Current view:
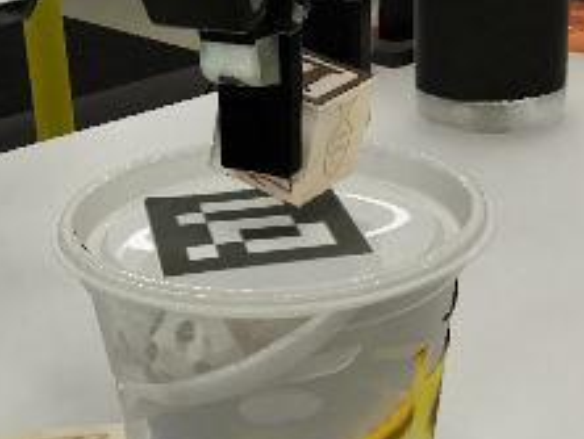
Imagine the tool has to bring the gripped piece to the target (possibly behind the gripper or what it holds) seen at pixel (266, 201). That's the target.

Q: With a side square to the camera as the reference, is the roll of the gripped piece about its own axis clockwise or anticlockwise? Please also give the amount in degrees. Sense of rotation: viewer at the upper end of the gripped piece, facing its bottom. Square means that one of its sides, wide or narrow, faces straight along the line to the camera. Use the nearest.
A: 28° clockwise

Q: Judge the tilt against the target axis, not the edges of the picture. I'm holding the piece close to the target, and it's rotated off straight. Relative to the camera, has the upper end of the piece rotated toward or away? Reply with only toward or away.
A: toward

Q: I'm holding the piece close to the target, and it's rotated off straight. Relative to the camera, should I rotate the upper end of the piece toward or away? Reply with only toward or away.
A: away

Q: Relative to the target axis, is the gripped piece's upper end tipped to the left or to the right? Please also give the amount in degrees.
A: 12° right

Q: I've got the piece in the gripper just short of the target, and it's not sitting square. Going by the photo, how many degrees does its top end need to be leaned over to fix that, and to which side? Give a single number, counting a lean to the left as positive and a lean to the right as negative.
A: 12°

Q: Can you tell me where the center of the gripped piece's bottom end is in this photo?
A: (281, 170)

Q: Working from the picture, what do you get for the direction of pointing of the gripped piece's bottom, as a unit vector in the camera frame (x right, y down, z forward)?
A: [-0.08, 0.84, 0.53]

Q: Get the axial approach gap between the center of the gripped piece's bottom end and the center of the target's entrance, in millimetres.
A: 9.1

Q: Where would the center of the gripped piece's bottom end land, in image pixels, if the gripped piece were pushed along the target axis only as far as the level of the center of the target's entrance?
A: (283, 201)

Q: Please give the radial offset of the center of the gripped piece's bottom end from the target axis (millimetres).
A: 4.6
